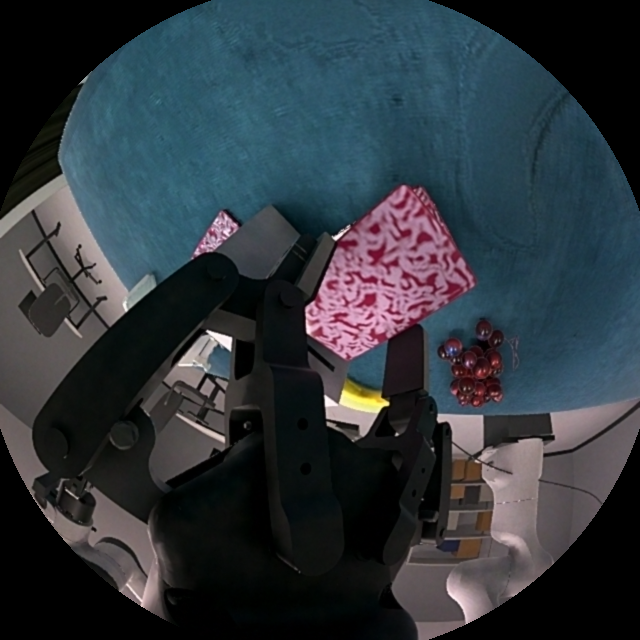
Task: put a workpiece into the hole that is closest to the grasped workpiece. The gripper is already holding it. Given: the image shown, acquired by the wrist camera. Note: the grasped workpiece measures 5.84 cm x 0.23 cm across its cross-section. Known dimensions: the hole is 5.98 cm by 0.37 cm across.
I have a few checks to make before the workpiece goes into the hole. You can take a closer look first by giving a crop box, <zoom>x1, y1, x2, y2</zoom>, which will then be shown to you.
<zoom>230, 90, 600, 460</zoom>
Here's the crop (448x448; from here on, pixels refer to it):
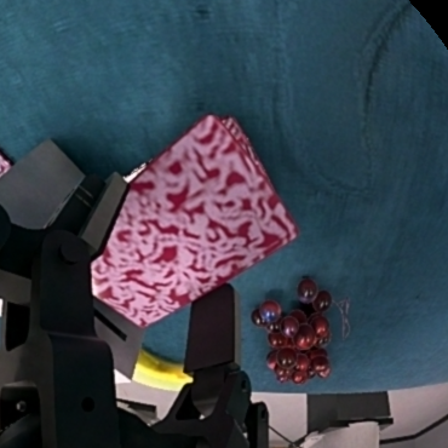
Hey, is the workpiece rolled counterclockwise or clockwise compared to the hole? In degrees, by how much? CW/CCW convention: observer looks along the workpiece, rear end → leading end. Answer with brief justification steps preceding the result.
Across its leading end, its midline runs from (50, 261) to (141, 326)
Matched to the hole, that would run from (51, 260) to (141, 327)
So it's rolled about 1° counterclockwise
Answer: Counterclockwise, 1°
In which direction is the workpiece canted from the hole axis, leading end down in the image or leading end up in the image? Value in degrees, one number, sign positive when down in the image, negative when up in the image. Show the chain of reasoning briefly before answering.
Leading end at (99, 296)
50 mm back along its center line: (182, 237)
If it were straight, that would be at (192, 261)
The difference has a component of 26.7 px up in the image
At about 2.68 px/mm, that's 26.7 / 2.68 = 10.0 mm
Its rear end leans asin(10.0 / 50) = 12° that way, so its leading end points down in the image
Answer: 12
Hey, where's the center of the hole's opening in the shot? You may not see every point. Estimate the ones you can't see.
(82, 301)
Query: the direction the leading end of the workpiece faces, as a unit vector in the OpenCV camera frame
[-0.64, 0.48, 0.59]
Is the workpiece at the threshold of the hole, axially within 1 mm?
No
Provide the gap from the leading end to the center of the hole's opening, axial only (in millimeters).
11.8 mm
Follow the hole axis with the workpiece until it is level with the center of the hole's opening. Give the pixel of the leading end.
(83, 302)
